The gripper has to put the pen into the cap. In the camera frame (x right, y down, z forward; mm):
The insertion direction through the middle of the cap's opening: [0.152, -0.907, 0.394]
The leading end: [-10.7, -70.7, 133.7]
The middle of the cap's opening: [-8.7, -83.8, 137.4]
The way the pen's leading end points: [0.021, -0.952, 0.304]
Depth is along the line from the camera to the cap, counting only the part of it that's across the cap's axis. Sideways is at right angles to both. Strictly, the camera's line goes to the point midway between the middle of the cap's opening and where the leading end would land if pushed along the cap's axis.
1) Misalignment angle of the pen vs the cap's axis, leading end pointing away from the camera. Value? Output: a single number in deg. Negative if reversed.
-3
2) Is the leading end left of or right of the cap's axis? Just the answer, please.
Right
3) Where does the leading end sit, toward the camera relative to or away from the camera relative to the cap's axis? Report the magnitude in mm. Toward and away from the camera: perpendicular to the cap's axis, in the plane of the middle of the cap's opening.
1.8 mm away
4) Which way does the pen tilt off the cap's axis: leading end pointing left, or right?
Left
